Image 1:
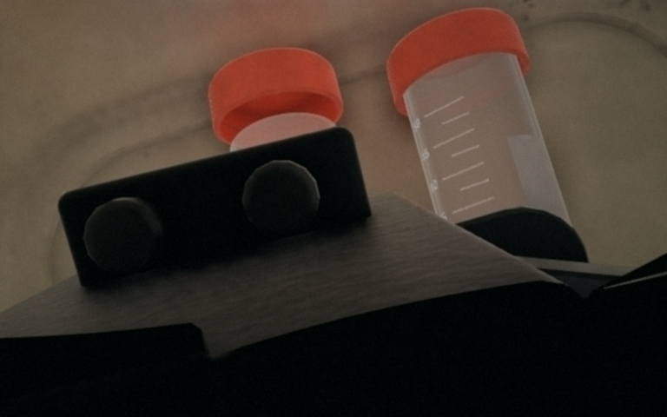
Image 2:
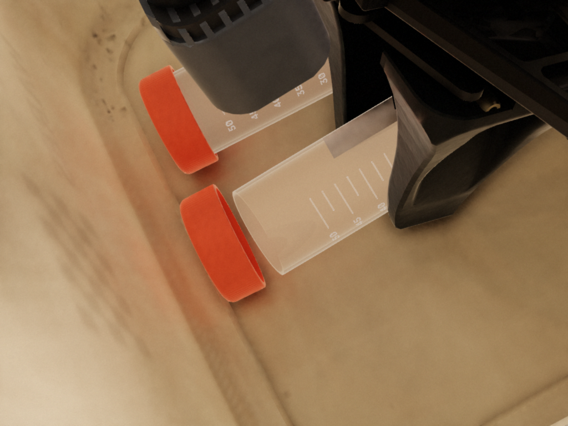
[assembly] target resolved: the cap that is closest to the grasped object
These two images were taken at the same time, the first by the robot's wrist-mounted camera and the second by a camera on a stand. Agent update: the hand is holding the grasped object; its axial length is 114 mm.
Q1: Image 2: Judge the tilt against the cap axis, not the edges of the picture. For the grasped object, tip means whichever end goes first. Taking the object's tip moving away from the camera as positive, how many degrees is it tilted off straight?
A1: 5.9°
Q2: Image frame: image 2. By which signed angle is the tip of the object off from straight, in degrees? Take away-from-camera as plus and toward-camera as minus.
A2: +5.9°
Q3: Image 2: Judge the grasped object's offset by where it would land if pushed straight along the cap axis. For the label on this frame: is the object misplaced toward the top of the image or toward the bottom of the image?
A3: Bottom
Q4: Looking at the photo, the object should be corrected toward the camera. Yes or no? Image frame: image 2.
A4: Yes
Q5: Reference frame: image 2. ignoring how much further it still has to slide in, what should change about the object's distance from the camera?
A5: make it closer
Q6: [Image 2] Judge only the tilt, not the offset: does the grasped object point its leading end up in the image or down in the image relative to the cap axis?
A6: down
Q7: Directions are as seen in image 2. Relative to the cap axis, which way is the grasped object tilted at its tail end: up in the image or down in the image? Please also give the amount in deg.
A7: 4.1 deg up
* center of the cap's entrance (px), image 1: [279, 121]
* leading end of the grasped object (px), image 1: [285, 144]
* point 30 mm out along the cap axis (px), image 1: [301, 228]
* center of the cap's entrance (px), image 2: [240, 235]
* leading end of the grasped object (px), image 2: [258, 232]
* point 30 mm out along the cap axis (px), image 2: [328, 190]
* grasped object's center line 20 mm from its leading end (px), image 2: [314, 199]
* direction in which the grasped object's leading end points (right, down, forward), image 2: [-0.85, 0.51, 0.11]
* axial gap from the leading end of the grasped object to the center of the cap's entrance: 5 mm
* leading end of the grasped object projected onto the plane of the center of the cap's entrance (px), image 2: [243, 240]
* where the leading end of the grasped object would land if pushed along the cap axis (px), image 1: [282, 127]
